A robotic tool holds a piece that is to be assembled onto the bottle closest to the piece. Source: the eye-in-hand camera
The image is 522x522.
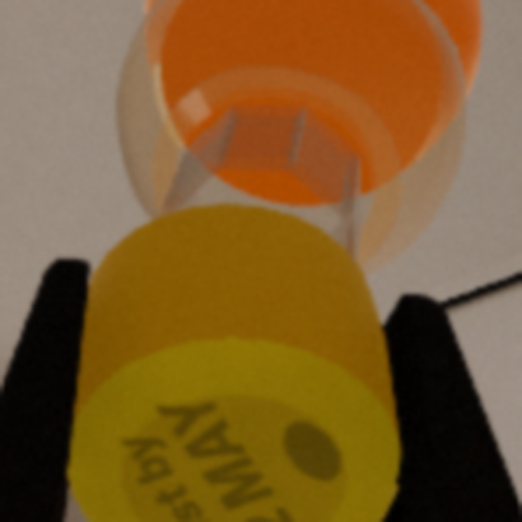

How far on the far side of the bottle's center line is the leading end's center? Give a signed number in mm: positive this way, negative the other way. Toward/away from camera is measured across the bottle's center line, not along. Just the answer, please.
-5.4
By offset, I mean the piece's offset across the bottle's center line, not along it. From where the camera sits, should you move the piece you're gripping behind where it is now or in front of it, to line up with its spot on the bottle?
Behind
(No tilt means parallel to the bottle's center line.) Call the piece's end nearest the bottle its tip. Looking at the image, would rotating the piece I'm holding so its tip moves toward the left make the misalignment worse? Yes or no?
Yes
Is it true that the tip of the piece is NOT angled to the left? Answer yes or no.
no
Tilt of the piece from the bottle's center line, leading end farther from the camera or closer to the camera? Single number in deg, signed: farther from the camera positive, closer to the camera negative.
-6
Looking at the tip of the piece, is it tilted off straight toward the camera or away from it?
Toward
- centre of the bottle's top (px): (257, 245)
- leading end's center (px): (227, 324)
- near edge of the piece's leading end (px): (259, 205)
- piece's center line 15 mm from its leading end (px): (231, 443)
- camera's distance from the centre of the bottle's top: 15.2 cm
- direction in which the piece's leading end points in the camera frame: [0.04, -0.45, 0.89]
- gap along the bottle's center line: 25.3 mm
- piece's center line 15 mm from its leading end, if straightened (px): (203, 421)
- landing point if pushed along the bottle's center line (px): (258, 201)
